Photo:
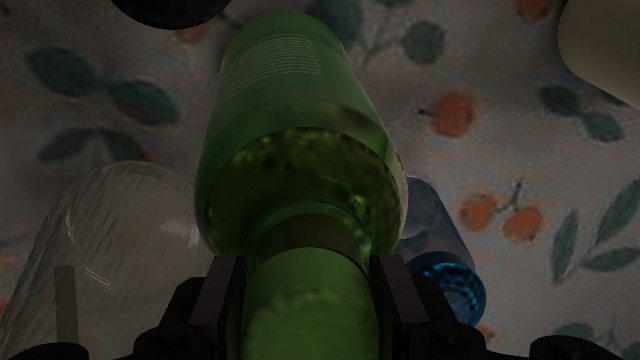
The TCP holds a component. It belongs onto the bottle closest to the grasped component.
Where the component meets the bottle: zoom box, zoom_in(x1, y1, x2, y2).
zoom_in(150, 110, 400, 360)
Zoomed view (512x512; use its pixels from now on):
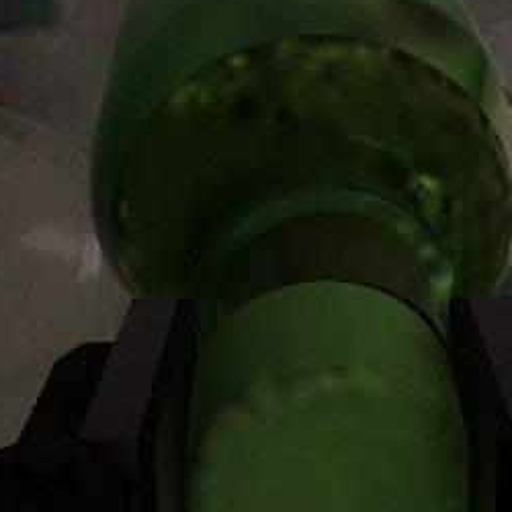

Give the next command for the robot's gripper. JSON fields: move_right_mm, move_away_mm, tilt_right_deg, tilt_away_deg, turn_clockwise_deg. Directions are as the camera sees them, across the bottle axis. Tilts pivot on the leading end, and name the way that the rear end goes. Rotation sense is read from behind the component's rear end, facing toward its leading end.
{"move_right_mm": 1.6, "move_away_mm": -0.3, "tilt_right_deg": 1, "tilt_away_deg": 4, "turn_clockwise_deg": 0}

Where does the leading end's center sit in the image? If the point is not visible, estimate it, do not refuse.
(322, 400)

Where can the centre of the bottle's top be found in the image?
(335, 383)

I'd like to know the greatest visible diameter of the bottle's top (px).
233

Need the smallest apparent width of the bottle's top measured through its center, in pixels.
196

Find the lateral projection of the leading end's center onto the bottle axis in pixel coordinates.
(337, 396)
